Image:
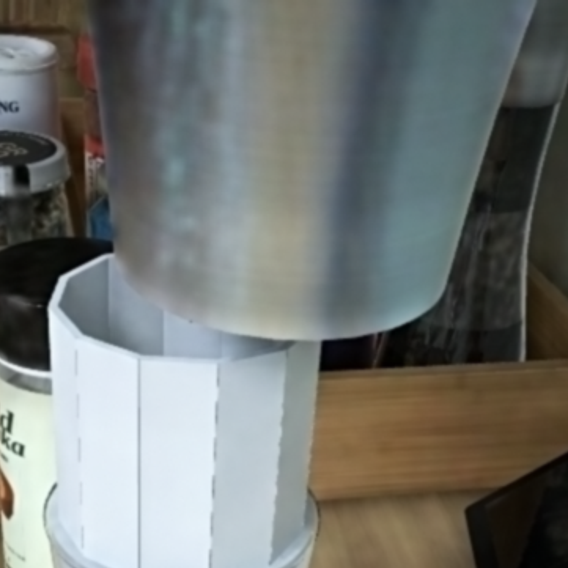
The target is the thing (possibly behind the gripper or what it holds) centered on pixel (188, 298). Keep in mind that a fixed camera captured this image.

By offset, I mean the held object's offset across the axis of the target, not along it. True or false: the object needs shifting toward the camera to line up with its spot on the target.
False
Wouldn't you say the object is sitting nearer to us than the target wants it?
Yes
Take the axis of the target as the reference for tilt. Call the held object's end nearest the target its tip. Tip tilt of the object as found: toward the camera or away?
As found, the tip is tilted 2.5° away from the camera.
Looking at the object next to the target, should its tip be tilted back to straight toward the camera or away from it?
Its tip should be tilted back toward the camera.
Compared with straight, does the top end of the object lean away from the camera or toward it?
toward
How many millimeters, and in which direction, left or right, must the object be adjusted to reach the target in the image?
13.4 mm, left
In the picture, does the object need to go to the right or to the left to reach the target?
It needs to go to the left.
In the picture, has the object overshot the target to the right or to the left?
It has overshot to the right.
